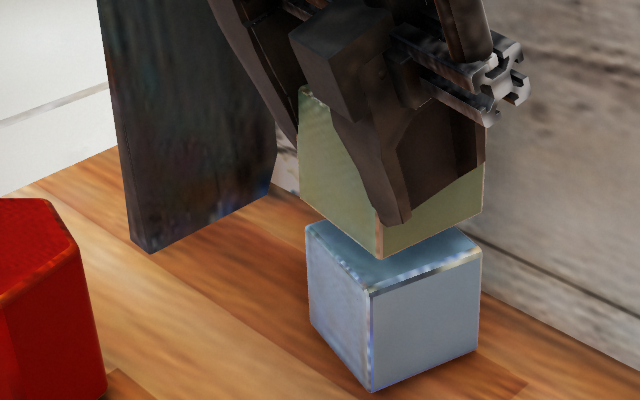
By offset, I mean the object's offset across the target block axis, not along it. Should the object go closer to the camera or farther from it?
Closer
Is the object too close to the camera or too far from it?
Too far
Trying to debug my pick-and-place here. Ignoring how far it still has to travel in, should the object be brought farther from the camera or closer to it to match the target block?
Closer
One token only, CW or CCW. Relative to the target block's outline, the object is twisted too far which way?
CCW
